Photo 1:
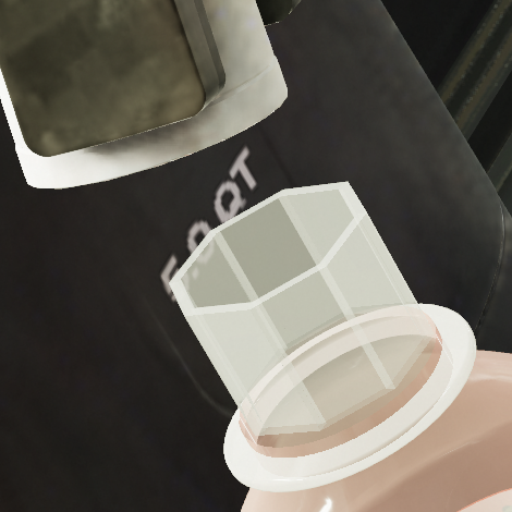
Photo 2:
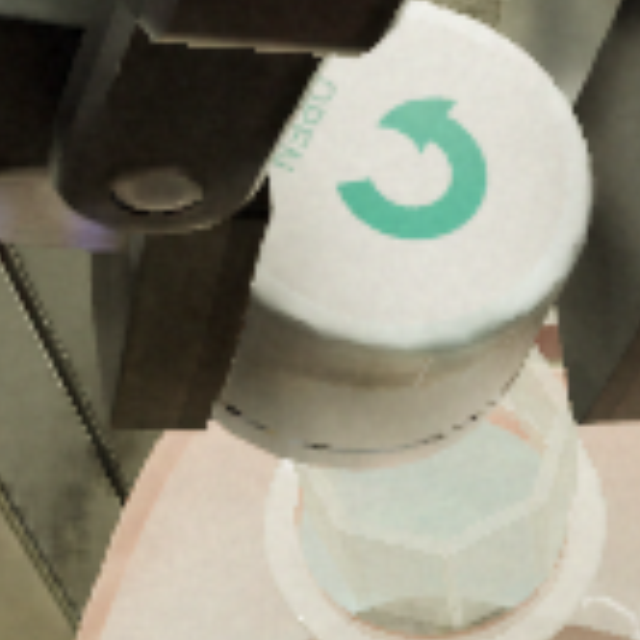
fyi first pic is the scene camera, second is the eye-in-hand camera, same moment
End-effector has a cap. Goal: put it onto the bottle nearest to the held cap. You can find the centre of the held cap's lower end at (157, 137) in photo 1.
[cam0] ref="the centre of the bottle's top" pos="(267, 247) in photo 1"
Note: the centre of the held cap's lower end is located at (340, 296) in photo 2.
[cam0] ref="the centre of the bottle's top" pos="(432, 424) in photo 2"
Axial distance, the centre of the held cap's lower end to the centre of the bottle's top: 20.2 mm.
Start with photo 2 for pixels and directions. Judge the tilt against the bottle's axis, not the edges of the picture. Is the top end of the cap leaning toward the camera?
Yes
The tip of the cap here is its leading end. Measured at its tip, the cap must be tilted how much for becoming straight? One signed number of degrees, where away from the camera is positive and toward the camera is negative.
-7°
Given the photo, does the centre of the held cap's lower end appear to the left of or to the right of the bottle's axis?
left
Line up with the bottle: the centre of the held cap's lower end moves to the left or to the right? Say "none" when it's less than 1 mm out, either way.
right
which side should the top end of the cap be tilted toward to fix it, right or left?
left
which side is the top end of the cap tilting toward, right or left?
right
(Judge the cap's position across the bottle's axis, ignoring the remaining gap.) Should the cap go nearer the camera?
Yes
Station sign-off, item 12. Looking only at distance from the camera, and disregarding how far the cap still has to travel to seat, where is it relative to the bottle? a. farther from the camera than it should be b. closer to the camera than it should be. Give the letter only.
a
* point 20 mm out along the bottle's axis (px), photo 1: (186, 105)
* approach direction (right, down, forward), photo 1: [0.43, 0.79, 0.43]
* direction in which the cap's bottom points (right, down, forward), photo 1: [0.30, 0.93, 0.23]
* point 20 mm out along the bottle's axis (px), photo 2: (413, 314)
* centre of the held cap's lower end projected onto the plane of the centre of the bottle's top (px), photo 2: (365, 408)
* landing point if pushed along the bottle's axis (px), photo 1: (241, 280)
